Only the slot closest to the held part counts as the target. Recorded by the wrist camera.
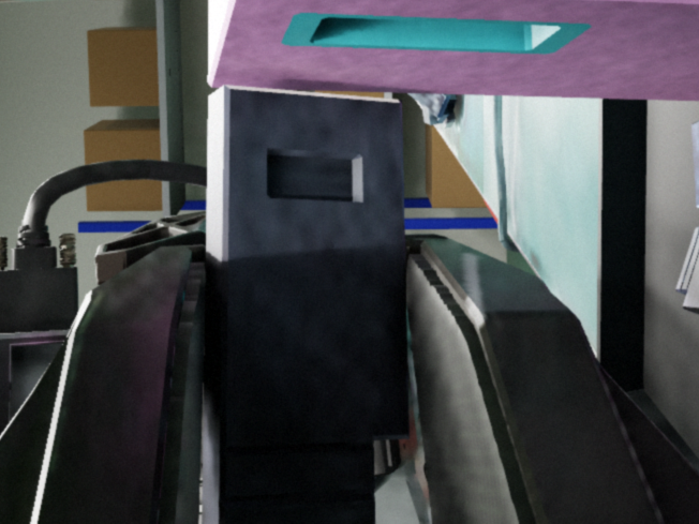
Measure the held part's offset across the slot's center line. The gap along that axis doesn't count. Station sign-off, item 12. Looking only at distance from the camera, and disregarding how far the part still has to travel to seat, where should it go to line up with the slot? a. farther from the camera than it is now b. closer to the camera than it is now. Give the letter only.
b
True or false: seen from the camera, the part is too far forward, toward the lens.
False
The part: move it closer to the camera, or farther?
Closer
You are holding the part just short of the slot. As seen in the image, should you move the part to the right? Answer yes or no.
Yes
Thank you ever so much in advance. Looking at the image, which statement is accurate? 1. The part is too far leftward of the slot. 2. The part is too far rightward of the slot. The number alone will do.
1
